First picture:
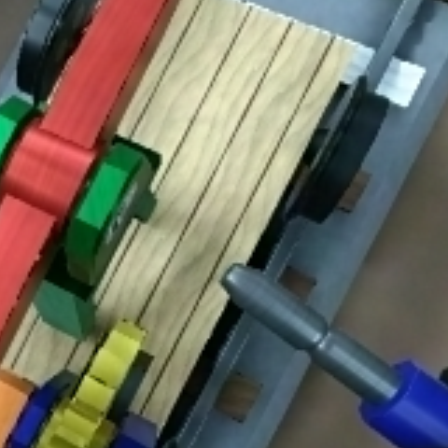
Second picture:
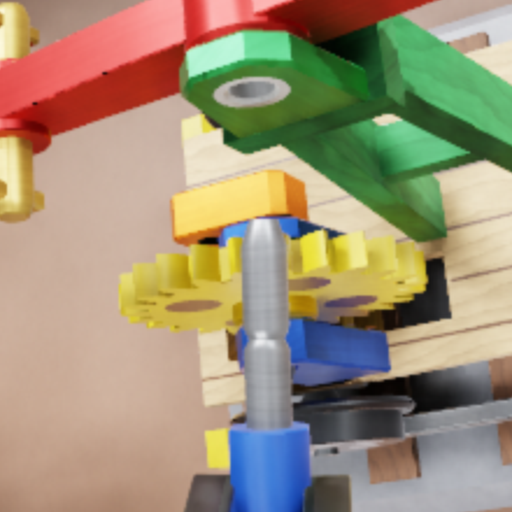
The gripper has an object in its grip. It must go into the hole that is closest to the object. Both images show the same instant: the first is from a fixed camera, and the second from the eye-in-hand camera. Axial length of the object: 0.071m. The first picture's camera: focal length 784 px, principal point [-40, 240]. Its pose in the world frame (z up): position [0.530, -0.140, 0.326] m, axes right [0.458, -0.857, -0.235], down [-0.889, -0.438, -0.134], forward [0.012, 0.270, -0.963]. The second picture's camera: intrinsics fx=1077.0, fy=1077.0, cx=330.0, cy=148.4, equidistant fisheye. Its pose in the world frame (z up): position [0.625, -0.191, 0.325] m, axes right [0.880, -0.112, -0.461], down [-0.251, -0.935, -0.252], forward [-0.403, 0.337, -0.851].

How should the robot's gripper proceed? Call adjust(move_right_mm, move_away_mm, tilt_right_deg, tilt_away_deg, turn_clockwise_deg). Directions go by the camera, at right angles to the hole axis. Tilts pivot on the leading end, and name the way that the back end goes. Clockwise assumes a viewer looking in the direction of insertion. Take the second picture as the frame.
adjust(0.1, -1.9, 4, -13, 0)
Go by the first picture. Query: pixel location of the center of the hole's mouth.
[120, 213]
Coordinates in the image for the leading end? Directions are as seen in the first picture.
[227, 272]
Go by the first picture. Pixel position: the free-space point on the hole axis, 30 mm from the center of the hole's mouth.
[289, 293]
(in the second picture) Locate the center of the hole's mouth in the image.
[251, 92]
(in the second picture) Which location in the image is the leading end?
[263, 219]
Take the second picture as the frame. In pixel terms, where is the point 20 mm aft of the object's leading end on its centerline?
[267, 352]
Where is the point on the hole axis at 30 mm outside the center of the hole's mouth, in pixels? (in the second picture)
[270, 280]
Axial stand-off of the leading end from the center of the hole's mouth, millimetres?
20.2 mm
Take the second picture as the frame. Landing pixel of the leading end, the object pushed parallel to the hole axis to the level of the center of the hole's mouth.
[251, 96]
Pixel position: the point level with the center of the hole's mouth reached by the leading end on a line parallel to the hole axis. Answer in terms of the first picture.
[118, 220]
